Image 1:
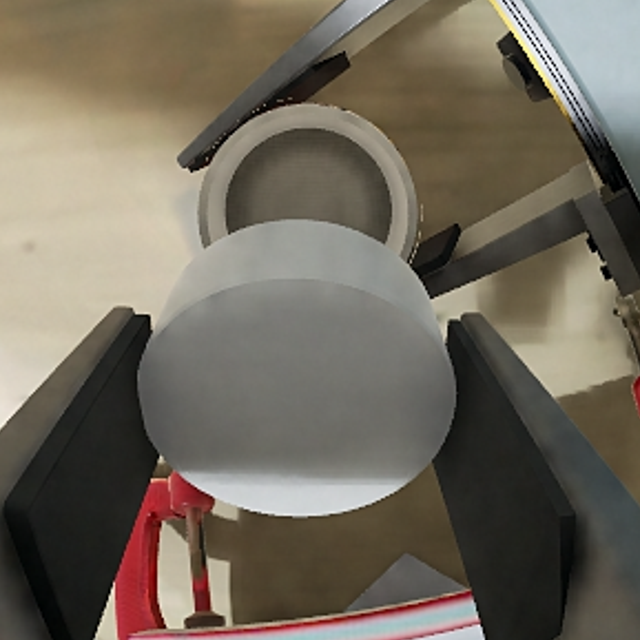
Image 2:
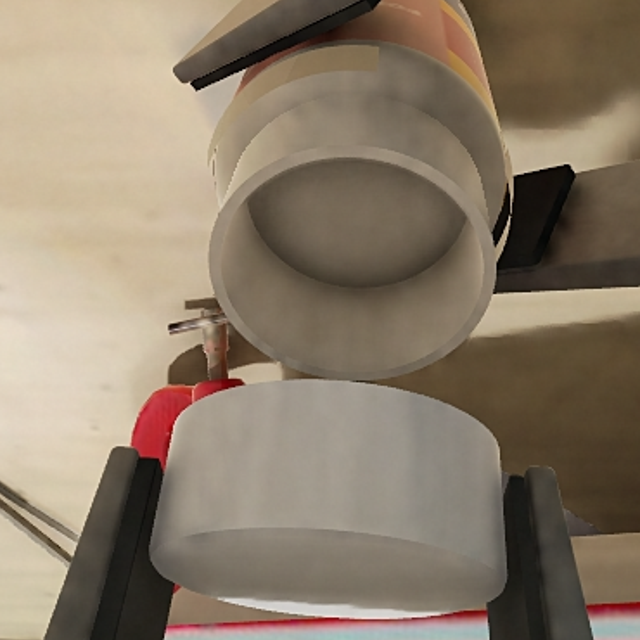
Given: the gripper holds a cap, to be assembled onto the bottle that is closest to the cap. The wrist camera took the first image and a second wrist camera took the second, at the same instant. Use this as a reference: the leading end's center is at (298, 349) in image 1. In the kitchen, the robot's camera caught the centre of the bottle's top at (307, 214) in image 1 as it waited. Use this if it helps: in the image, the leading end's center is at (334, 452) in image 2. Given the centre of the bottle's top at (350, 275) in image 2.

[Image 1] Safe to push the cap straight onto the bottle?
No. Tilt the cap's rear end 20.4° toward the top of the picture, pivoting on its leading end. Move the cap 1.6 mm to the right and 24.6 mm toward the top of the picture. Then guide it straight on.
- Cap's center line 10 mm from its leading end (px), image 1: (296, 382)
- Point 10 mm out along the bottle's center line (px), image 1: (307, 216)
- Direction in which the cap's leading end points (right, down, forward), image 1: [0.05, -0.46, 0.88]
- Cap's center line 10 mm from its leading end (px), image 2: (330, 515)
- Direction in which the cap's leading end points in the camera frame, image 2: [0.07, -0.80, 0.60]
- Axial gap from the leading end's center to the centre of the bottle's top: 15.1 mm
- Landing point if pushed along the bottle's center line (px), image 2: (339, 387)
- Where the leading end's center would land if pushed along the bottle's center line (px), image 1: (299, 330)
